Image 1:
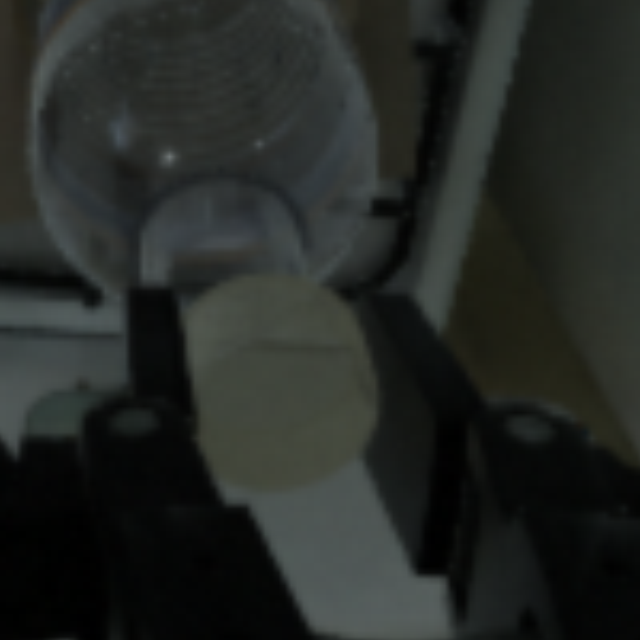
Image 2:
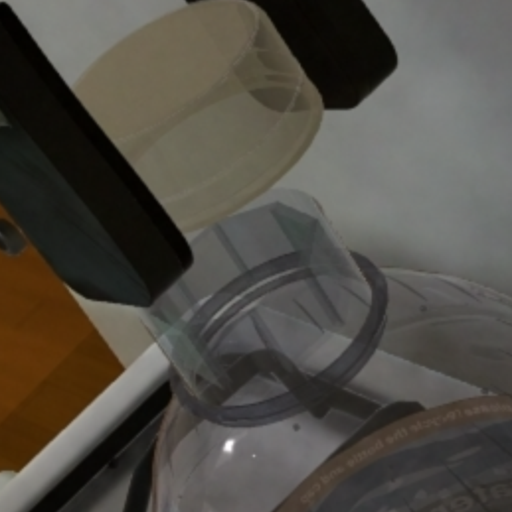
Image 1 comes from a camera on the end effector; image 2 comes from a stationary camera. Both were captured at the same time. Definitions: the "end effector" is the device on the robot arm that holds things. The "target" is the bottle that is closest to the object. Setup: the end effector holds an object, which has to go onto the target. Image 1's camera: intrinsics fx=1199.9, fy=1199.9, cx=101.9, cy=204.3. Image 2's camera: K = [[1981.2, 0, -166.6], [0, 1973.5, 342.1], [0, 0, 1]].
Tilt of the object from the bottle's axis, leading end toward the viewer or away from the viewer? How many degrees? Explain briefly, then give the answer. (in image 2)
If it were straight, the object would be seen about 61° from end-on
It's seen about 63° from end-on
Its back end leans 63 - 61 = 2° away from the viewer, so its leading end points toward the viewer
=> Toward, 2°
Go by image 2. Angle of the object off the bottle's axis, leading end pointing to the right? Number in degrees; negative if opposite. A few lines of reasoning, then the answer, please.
Leading end at (212, 158)
10 mm back along its center line: (168, 91)
If it were straight, that would be at (170, 92)
The difference has a component of 0.2 px to the left
At about 9.15 px/mm, that's 0.2 / 9.15 = 0.0 mm
Its back end leans asin(0.0 / 10) = 0° that way
=> 0
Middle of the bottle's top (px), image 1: (225, 290)
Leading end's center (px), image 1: (264, 358)
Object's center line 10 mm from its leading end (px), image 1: (275, 401)
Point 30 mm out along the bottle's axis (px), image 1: (247, 421)
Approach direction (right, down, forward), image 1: [0.00, -0.49, 0.87]
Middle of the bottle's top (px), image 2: (232, 266)
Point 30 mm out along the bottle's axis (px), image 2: (105, 75)
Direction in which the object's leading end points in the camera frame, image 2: [0.56, 0.71, 0.42]
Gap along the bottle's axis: 13.8 mm
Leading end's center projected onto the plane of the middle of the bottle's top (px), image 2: (267, 244)
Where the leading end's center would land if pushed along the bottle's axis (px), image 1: (253, 302)
